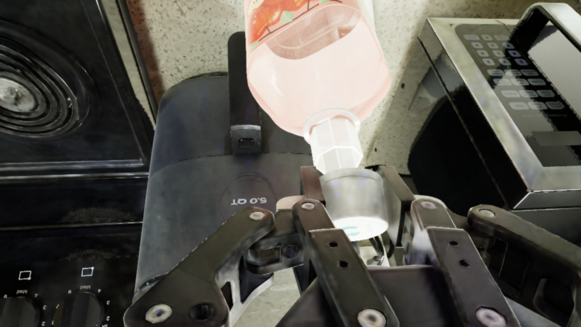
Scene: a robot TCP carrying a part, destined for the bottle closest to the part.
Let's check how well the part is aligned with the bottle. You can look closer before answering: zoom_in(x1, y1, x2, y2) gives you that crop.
zoom_in(250, 60, 420, 230)
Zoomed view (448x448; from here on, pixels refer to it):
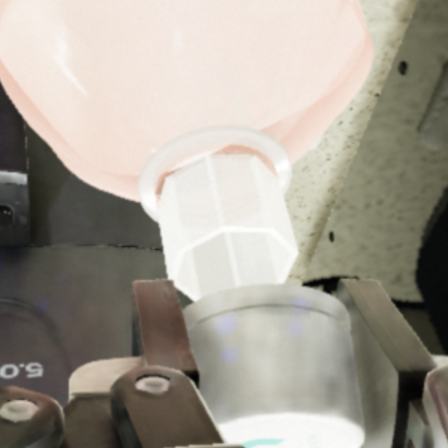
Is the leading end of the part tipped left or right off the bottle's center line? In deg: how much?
right, 6°
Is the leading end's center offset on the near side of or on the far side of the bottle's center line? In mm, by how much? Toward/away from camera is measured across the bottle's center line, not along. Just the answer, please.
near side, 10.0 mm
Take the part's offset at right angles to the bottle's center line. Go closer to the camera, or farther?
Farther.
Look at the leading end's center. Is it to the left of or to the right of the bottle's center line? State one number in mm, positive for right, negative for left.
2.3
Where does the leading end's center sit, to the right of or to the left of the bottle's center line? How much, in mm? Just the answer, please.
right, 2.3 mm
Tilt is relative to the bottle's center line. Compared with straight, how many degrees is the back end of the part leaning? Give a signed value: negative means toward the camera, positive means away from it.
+5°
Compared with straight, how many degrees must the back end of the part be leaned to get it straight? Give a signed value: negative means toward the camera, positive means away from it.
-5°
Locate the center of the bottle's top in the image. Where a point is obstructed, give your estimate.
(232, 267)
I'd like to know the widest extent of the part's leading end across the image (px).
178 px
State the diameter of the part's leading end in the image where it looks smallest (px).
82 px
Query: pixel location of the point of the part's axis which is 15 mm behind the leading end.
(268, 404)
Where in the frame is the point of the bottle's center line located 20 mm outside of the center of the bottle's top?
(251, 351)
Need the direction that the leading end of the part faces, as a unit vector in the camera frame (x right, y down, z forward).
[-0.02, -0.86, 0.52]
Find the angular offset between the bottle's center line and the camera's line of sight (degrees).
54°
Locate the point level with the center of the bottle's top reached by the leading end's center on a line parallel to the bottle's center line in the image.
(237, 234)
